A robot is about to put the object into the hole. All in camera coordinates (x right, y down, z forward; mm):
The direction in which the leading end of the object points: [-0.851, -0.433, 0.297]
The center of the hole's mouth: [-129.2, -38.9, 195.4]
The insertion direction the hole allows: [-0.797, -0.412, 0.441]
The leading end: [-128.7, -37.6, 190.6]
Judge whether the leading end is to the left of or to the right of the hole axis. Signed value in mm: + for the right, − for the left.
-3.2
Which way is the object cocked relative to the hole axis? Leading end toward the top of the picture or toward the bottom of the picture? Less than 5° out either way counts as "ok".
Up
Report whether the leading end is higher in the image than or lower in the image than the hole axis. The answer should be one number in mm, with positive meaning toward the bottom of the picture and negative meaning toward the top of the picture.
-2.3
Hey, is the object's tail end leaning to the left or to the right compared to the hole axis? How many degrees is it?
Right, 6°
